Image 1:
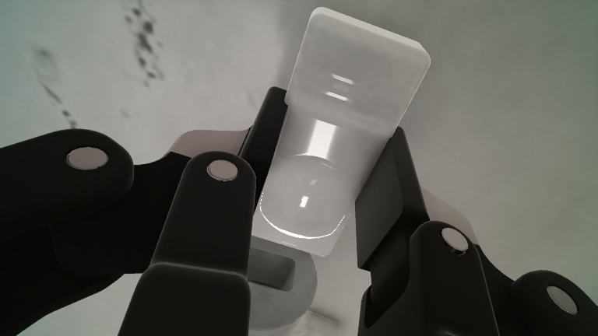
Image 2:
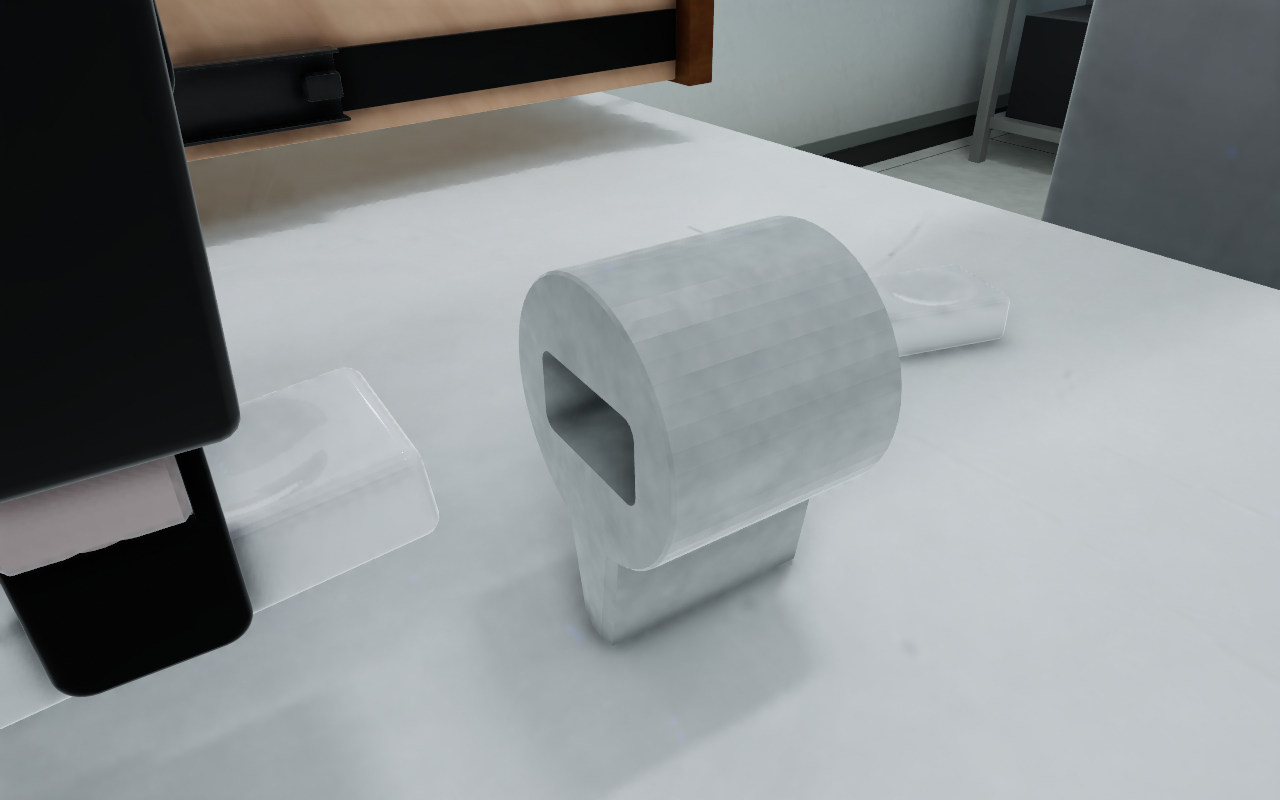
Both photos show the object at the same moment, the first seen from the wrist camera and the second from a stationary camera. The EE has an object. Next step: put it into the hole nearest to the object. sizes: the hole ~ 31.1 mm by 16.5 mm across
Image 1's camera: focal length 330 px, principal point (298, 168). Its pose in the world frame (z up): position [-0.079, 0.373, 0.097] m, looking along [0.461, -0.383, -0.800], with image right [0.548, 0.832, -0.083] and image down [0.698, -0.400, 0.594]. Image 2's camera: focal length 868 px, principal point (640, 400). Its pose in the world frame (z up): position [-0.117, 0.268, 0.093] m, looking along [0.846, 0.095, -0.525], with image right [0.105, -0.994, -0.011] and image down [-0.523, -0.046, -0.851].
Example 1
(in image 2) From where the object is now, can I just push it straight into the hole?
No. Tilt the object's tail end 4° up in the image, pivoting on its leading end. Roll it 2° counterclockwise, as seen from its tail end. Shift the object 7 mm down in the image. Then guide it straight in.
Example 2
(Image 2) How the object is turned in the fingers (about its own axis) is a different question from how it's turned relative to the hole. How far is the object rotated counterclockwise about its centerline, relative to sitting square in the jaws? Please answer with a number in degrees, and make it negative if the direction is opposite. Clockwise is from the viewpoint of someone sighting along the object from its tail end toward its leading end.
-1
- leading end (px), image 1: (287, 233)
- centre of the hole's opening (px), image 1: (258, 266)
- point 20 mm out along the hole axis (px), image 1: (271, 235)
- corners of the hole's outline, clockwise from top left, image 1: (227, 240), (296, 259), (292, 293), (216, 273)
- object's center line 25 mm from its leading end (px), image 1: (310, 177)
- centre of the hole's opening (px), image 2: (586, 424)
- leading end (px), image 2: (400, 440)
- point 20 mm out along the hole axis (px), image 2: (474, 463)
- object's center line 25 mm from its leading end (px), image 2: (230, 508)
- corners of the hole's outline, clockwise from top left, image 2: (540, 345), (634, 426), (635, 512), (546, 423)
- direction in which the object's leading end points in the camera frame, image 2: [0.83, -0.36, 0.42]
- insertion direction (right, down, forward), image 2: [0.85, -0.29, 0.45]
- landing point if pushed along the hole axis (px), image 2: (572, 386)
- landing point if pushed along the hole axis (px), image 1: (266, 280)
